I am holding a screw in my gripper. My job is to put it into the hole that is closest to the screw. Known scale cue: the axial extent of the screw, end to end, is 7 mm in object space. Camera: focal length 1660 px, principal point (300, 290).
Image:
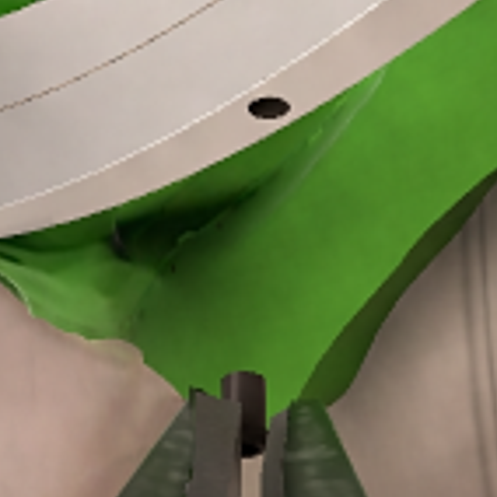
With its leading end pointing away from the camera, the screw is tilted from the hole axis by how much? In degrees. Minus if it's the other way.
4

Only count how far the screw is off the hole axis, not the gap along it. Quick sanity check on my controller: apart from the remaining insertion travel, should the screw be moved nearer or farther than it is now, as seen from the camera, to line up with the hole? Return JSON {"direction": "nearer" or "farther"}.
{"direction": "farther"}

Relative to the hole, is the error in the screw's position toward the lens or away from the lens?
Toward the lens

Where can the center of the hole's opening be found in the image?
(269, 107)

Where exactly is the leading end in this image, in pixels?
(243, 380)

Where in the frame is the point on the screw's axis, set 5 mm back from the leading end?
(244, 429)

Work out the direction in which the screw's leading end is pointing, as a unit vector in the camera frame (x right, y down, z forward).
[-0.03, -0.87, 0.49]

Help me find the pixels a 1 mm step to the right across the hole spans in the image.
9.5

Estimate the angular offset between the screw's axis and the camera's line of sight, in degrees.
64

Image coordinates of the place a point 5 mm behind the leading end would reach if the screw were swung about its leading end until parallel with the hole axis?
(244, 430)

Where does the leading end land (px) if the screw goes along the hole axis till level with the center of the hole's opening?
(237, 85)
